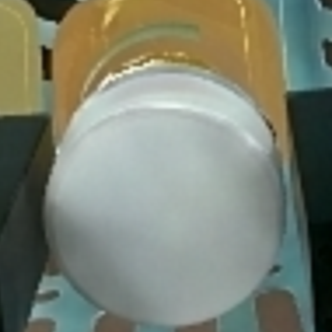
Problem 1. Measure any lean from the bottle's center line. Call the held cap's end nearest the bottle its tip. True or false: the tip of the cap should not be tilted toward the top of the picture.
True
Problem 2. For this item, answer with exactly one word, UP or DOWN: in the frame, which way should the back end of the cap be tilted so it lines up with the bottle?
UP
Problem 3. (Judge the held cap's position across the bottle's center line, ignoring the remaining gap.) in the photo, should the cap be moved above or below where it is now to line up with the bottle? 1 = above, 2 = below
1
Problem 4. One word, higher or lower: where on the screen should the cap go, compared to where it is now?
higher
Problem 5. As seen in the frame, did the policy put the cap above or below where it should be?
Below
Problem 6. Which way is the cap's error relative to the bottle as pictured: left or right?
Right
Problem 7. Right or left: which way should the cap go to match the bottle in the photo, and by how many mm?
Left, 1 mm
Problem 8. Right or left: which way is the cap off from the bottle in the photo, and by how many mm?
Right, 1 mm
